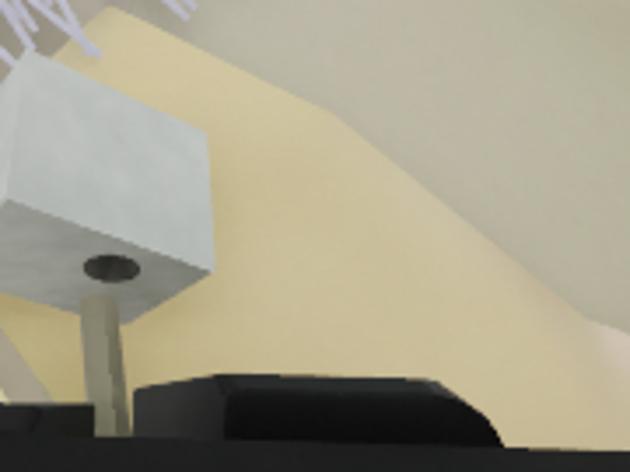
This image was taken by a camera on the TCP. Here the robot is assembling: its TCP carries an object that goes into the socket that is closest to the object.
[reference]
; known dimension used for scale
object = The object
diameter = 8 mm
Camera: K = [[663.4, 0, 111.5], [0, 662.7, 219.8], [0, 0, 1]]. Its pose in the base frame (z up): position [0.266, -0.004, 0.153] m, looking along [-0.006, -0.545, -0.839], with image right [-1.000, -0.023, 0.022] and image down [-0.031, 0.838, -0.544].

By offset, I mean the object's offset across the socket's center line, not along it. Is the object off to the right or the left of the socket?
It's off to the left.

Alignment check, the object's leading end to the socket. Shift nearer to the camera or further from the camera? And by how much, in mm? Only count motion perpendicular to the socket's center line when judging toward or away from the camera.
3 mm nearer

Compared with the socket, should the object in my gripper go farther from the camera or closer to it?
It should go closer to the camera.

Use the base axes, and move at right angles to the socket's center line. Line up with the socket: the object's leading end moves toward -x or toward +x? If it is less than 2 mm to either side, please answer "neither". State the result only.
-x

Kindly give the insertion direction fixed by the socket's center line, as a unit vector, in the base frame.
[-0.01, -1.00, 0.00]

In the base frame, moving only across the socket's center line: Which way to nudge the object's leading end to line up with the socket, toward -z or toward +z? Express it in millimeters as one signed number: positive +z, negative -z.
3

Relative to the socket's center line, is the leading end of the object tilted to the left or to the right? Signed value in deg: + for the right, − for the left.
-7

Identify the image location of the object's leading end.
(97, 302)

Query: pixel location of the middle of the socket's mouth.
(111, 269)

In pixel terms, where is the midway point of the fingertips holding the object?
(113, 432)

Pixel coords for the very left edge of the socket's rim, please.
(86, 268)

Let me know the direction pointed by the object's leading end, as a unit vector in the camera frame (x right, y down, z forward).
[-0.09, -0.84, 0.54]

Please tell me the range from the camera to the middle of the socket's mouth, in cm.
14.0 cm

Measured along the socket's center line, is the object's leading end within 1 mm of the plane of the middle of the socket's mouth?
no

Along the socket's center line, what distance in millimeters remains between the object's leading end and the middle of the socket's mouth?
6 mm

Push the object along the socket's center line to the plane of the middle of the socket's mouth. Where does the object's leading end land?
(99, 275)

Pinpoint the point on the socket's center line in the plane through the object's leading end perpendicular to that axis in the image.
(110, 295)

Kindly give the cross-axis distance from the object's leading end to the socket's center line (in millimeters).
4

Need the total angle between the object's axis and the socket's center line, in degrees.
7
